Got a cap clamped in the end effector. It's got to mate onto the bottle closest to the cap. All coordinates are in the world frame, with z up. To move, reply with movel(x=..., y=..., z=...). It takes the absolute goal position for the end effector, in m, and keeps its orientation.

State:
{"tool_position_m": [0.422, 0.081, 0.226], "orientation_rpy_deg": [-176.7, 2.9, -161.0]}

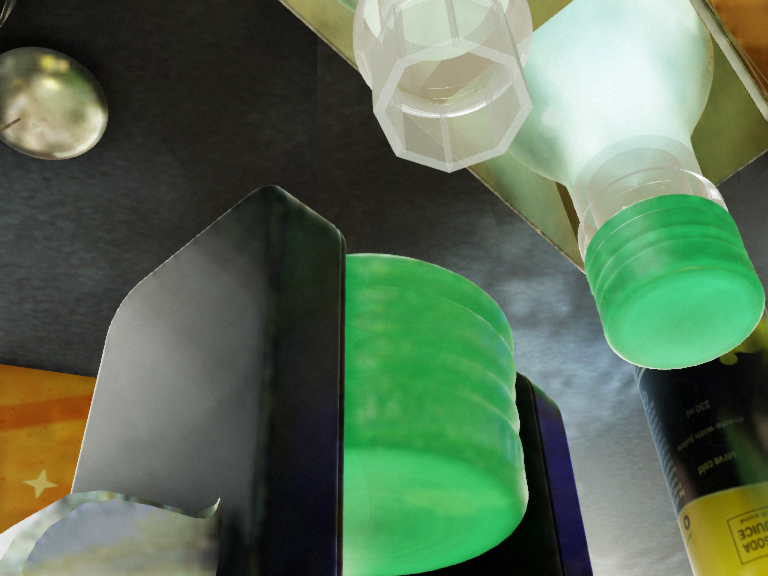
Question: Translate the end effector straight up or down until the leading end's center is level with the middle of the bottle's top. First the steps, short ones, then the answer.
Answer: Now at [0.422, 0.081, 0.226]
Move by [0.000, 0.000, -0.042]
x: 0.422 + 0.000 = 0.422
y: 0.081 + 0.000 = 0.081
z: 0.226 - 0.042 = 0.184
So: movel(x=0.422, y=0.081, z=0.184)
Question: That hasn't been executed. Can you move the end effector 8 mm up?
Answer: movel(x=0.422, y=0.081, z=0.234)
